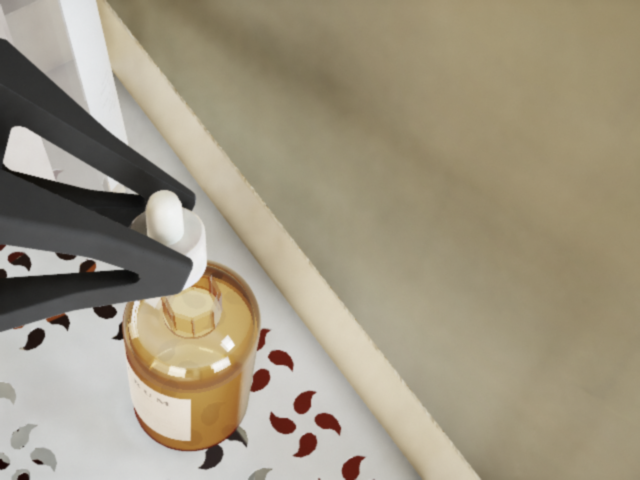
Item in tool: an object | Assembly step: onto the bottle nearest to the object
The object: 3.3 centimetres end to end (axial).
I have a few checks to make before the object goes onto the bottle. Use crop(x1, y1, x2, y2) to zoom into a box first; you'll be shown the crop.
crop(80, 190, 270, 380)
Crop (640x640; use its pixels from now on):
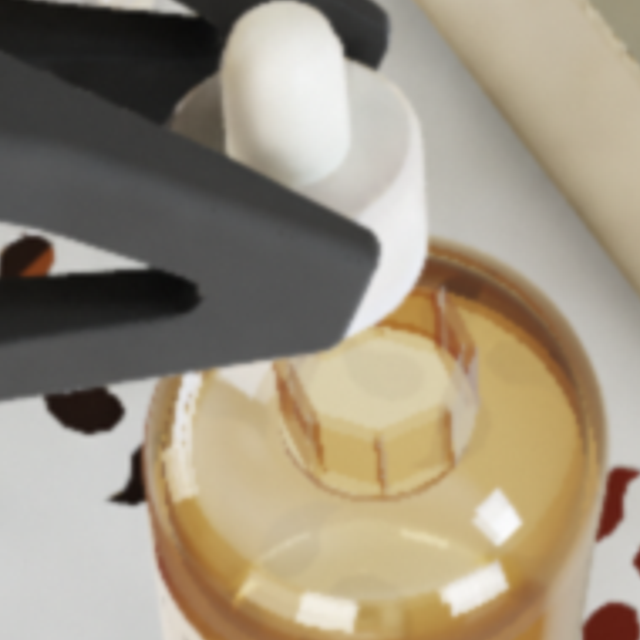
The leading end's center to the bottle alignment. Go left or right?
right
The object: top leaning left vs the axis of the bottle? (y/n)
yes
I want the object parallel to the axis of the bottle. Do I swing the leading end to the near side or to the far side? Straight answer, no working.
far side
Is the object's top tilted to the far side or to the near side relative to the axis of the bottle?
far side
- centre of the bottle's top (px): (375, 352)
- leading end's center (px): (297, 246)
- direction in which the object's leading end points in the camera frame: [0.00, 0.65, 0.76]
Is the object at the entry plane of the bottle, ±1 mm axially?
no
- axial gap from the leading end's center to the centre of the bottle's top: 22.4 mm
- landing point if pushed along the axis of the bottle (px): (309, 353)
